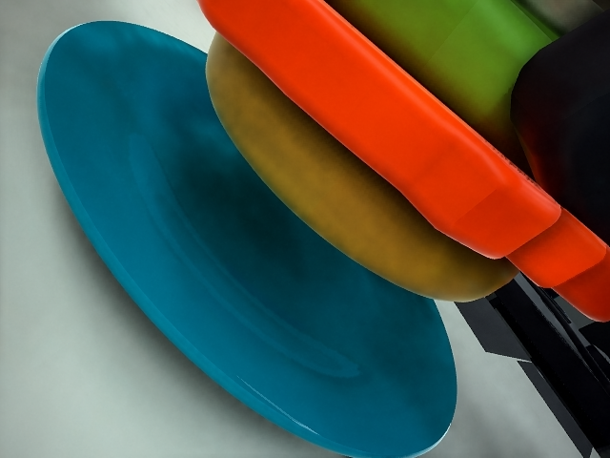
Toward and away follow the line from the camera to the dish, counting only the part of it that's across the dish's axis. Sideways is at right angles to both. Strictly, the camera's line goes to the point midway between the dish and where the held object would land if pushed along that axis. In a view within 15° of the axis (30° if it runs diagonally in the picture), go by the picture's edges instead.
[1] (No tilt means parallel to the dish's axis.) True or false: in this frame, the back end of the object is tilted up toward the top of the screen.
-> True
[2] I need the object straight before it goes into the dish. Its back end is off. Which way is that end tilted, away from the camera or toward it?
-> Toward the camera.
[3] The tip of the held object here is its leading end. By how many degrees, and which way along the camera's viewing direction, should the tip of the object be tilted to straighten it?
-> 7° toward the camera
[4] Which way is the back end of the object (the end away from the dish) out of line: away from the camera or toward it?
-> Toward it
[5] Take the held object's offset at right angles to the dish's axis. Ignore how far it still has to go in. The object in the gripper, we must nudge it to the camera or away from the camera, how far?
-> Away from the camera, 6.3 mm.
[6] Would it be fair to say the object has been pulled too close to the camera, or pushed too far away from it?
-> pulled
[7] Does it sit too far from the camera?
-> No.
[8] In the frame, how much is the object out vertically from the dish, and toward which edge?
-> 1.2 mm, toward the bottom edge
